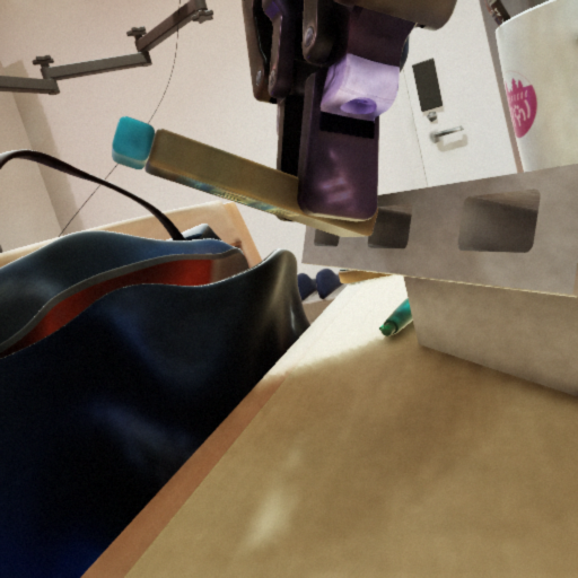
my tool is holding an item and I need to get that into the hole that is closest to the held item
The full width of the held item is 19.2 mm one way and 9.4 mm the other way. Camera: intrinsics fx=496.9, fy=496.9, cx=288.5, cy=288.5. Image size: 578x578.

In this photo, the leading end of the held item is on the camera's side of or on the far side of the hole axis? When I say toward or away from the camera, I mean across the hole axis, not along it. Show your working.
Leading end at x=361, y=223, hole at x=388, y=226
Gap along the axis ≈ 7.6 mm
Pushed straight in, it lands at x=382, y=226
Its miss has a component of 5.6 px away from the camera
Scale that way ≈ 1.68 px/mm
Offset = 5.6 / 1.68 = 3.3 mm
Final answer: far side

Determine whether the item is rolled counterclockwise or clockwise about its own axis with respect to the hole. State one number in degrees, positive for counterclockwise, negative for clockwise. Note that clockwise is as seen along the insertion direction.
1

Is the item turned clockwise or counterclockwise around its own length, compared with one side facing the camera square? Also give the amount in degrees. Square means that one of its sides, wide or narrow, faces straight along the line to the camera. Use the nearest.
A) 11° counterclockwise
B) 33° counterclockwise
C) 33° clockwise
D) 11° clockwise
A

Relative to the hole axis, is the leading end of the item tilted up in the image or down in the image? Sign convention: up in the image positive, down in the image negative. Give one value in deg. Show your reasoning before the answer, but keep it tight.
Leading end at x=361, y=223
50 mm back along its center line: x=205, y=169
If it were straight, that would be at x=201, y=196
The difference has a component of 27.6 px up in the image
At about 3.72 px/mm, that's 27.6 / 3.72 = 7.4 mm
Its rear end leans asin(7.4 / 50) = 9° that way, so its leading end points down in the image
Final answer: -9

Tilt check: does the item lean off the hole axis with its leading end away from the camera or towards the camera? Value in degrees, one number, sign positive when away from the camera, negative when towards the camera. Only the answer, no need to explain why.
-2

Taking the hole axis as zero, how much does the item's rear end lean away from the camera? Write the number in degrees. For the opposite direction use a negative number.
2

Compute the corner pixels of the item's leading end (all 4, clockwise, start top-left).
x=351, y=210, x=381, y=206, x=373, y=237, x=344, y=238

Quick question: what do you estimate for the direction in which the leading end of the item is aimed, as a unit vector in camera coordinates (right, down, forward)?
[0.91, 0.25, 0.35]

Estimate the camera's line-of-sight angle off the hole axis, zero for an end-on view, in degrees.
59°

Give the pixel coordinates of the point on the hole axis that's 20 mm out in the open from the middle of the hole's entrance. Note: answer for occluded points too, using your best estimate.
x=330, y=217
